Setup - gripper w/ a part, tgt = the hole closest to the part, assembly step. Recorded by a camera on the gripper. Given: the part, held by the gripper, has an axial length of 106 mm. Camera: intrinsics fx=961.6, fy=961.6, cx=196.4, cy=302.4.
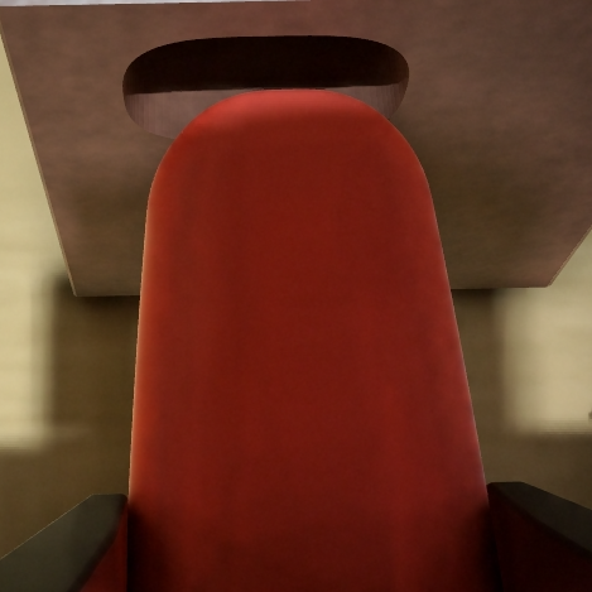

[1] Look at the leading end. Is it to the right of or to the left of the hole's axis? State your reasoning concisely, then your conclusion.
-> Leading end at x=281, y=108, hole at x=264, y=92
Gap along the axis ≈ 2.9 mm
Pushed straight in, it lands at x=279, y=89
Its miss has a component of 15.3 px to the right
Scale that way ≈ 7.77 px/mm
Offset = 15.3 / 7.77 = 2.0 mm
=> Right
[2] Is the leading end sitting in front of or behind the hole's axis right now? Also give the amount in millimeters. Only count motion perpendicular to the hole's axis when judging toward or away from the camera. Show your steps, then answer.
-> Leading end at x=281, y=108, hole at x=264, y=92
Gap along the axis ≈ 2.9 mm
Pushed straight in, it lands at x=279, y=89
Its miss has a component of 2.1 px toward the viewer
Scale that way ≈ 4.82 px/mm
Offset = 2.1 / 4.82 = 0.4 mm
=> In front, 0.4 mm
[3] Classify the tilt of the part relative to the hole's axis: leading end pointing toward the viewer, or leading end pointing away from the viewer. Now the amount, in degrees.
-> Toward, 8 deg
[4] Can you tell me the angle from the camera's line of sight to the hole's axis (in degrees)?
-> 53 deg
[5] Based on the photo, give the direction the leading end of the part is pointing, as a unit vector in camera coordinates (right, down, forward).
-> [-0.03, -0.95, 0.31]
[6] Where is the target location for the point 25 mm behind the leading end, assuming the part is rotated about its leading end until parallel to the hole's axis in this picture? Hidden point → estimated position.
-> x=293, y=283
